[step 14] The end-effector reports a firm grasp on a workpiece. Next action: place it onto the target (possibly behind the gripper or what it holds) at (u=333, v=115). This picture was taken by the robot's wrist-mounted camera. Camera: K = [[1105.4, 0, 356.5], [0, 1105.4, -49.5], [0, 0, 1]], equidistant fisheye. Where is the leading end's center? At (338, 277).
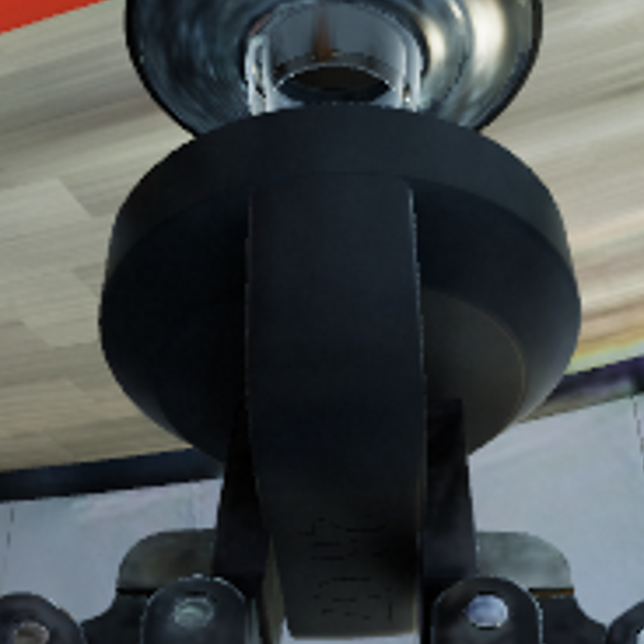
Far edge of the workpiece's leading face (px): (339, 406)
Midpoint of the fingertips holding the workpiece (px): (349, 440)
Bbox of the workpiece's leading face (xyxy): [108, 101, 567, 406]
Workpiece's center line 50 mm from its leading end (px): (347, 547)
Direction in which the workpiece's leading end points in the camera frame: [-0.03, -0.53, 0.85]
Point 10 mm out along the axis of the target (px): (334, 160)
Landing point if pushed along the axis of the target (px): (338, 166)
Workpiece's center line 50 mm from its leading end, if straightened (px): (341, 564)

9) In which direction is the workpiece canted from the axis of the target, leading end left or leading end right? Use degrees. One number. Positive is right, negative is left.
-1

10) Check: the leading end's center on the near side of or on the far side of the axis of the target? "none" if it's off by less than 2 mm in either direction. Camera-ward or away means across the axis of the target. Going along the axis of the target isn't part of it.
Far side

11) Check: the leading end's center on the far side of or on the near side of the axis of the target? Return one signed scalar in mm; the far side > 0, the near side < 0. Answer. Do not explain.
13

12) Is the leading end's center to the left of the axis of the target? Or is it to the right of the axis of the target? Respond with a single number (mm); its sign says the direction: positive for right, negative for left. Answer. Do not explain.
1

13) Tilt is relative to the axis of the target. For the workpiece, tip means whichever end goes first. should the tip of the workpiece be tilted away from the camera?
no
